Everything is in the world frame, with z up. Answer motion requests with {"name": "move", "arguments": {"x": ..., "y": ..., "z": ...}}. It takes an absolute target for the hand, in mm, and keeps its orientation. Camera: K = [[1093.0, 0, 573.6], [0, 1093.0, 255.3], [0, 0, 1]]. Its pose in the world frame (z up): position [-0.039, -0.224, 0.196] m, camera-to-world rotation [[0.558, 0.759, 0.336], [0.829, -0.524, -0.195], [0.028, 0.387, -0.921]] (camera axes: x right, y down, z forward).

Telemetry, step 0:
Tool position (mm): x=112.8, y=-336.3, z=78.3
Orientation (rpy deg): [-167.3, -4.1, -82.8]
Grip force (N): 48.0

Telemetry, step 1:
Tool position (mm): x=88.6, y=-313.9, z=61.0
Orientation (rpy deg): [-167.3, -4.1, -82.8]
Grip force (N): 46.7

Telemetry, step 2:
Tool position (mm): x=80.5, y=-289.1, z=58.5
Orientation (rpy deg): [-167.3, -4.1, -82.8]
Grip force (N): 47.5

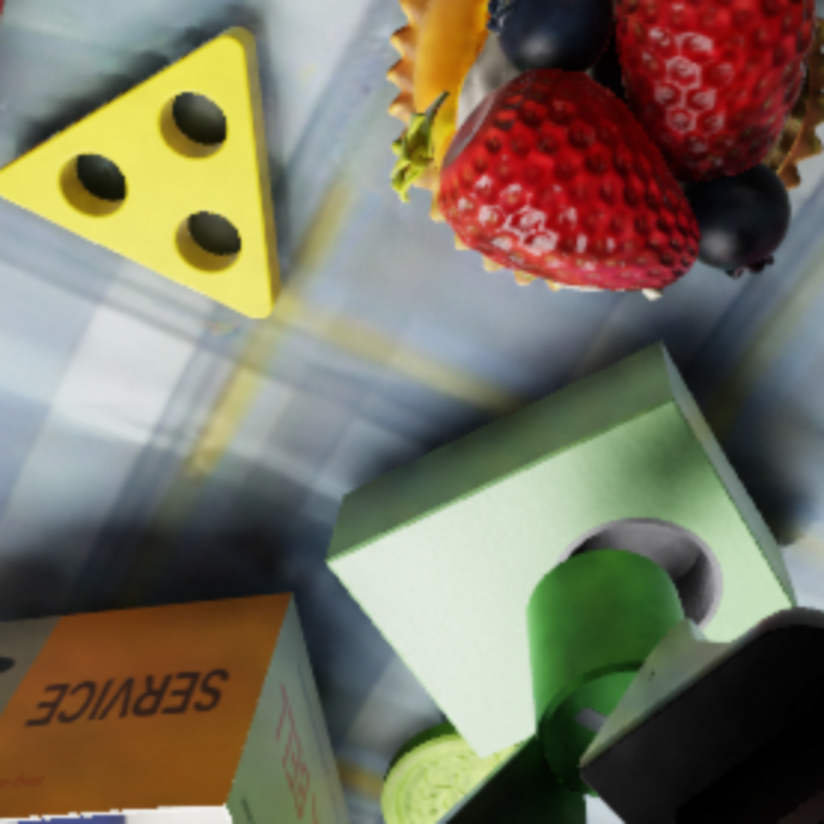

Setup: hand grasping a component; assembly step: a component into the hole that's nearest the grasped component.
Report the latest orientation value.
[-167.3, -4.1, -82.8]
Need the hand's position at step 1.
x=88.6, y=-313.9, z=61.0
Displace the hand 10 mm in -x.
{"name": "move", "arguments": {"x": 70.5, "y": -289.1, "z": 58.5}}
